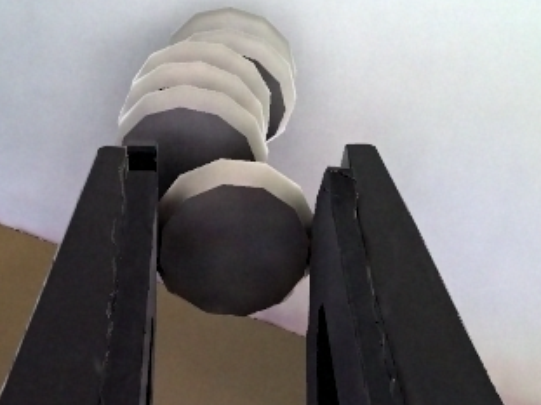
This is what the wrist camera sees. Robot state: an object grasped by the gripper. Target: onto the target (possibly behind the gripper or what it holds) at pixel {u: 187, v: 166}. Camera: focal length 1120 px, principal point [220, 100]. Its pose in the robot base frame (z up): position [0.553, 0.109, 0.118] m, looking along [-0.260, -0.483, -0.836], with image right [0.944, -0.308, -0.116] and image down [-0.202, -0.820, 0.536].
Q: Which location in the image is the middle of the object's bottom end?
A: [232, 229]
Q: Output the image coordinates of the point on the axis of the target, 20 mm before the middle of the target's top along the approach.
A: [156, 297]
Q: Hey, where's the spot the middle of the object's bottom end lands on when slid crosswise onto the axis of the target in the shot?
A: [176, 214]
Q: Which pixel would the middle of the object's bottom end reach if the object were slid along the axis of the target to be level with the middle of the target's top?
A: [241, 180]
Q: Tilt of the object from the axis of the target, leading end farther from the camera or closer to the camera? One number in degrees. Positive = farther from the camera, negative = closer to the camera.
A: 12
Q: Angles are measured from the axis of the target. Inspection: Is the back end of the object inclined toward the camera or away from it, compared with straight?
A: The back end is inclined 12° toward the camera.
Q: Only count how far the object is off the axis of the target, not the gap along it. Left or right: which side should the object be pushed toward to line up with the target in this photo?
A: left
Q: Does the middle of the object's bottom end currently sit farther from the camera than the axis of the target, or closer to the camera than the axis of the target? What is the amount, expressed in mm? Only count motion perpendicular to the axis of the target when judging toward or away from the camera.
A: farther, 0.5 mm
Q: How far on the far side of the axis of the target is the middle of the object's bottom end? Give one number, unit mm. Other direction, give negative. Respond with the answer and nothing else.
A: 0.5
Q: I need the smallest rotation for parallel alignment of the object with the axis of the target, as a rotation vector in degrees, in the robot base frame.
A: [8, -11, 0]
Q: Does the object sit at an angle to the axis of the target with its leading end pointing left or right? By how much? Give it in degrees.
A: left, 6 degrees
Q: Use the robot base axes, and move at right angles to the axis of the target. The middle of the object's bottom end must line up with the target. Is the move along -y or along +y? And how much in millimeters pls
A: +y, 3.1 mm
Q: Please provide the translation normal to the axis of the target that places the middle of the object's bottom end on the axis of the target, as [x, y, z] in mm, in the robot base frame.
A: [-4.9, 3.1, 0.0]
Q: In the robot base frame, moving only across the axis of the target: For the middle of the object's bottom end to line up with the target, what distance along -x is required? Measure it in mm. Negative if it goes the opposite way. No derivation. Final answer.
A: 4.9
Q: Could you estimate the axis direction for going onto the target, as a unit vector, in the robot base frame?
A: [0.00, 0.00, -1.00]
